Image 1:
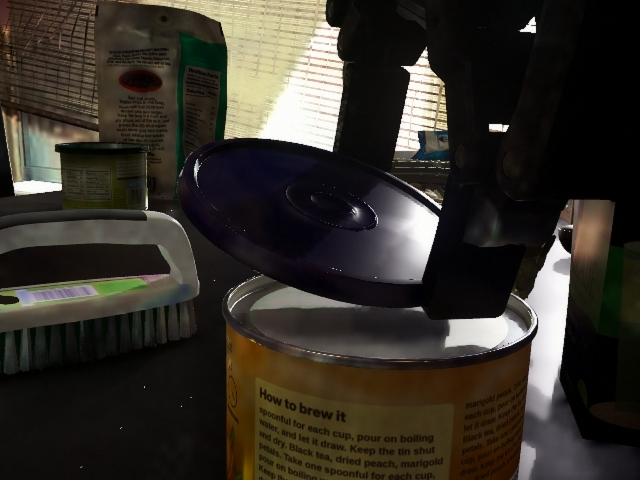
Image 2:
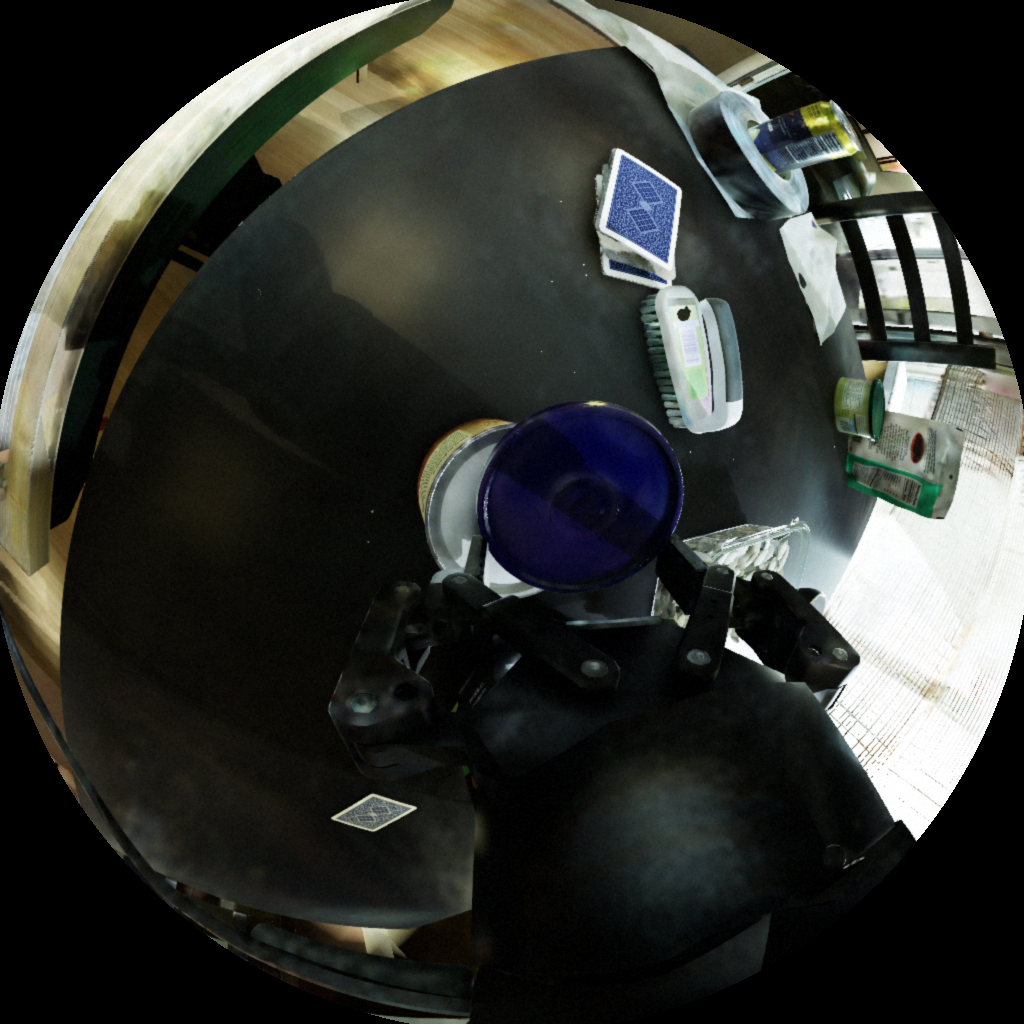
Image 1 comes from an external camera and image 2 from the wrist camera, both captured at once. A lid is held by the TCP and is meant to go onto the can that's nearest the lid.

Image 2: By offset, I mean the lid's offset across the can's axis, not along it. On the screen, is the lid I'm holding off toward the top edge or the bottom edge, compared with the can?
top
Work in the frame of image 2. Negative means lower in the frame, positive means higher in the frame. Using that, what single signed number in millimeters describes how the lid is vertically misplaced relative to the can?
+10 mm
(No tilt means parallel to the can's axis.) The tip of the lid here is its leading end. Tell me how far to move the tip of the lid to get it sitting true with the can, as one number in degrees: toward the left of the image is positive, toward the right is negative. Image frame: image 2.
18°
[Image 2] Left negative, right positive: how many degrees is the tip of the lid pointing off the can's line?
18°
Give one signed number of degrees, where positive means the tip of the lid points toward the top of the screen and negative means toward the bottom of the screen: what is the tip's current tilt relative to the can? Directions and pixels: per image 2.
11
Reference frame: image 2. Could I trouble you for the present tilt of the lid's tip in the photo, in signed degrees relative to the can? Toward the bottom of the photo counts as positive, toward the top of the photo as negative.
-11°
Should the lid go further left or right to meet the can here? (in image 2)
left
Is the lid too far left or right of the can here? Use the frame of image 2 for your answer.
right
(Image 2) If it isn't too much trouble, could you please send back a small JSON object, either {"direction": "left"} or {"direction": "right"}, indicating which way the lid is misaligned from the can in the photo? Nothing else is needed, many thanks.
{"direction": "right"}
